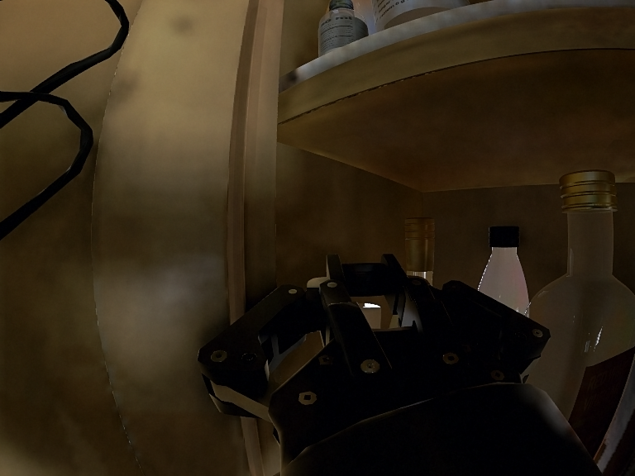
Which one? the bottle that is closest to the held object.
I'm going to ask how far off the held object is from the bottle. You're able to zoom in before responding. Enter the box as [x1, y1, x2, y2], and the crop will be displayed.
[300, 220, 400, 320]
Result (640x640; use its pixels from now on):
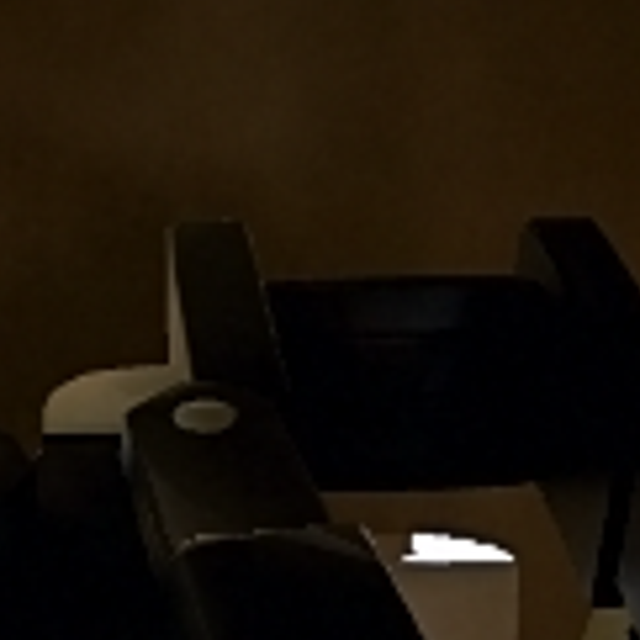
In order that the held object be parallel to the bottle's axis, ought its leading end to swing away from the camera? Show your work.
If it were straight, the held object would be seen about 78° from end-on
It's seen about 86° from end-on
Its back end leans 86 - 78 = 8° away from the camera, so its leading end points toward the camera
=> yes
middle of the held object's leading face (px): [392, 481]
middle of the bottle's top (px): [387, 565]
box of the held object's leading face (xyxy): [236, 471, 549, 493]
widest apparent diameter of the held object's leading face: 314 px
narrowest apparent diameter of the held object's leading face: 22 px
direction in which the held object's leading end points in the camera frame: [0.00, 0.99, -0.14]
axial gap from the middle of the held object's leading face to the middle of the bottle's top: 8.2 mm
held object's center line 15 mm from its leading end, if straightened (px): [394, 325]
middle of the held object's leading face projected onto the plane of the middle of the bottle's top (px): [391, 565]
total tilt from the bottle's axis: 8°
